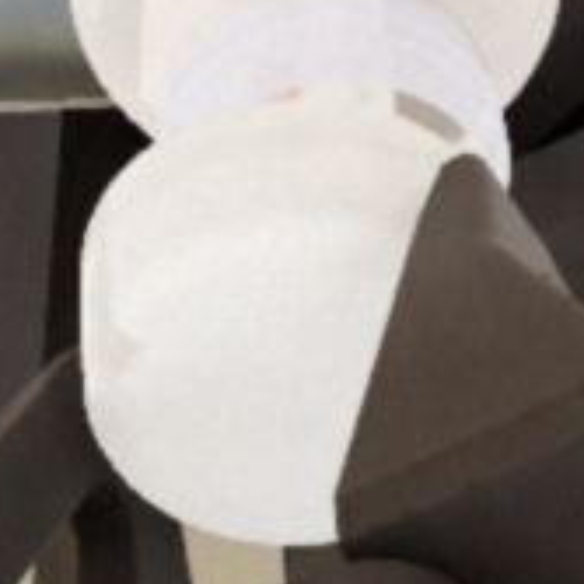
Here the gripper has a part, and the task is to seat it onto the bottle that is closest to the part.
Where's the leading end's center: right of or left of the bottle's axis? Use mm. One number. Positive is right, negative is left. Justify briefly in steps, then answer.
Leading end at [297, 262], bottle at [337, 212]
Gap along the axis ≈ 7.3 mm
Pushed straight on, it lands at [294, 215]
Its miss has a component of 43.0 px left
Scale that way ≈ 9.86 px/mm
Offset = 43.0 / 9.86 = 4.4 mm
=> -4.4
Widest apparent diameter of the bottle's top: 344 px
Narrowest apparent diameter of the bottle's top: 260 px
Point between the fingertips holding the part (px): [297, 301]
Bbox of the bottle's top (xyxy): [167, 75, 507, 335]
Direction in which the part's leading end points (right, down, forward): [-0.06, -0.62, 0.78]
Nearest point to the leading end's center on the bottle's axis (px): [341, 259]
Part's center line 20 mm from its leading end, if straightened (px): [306, 408]
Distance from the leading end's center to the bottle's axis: 4.4 mm
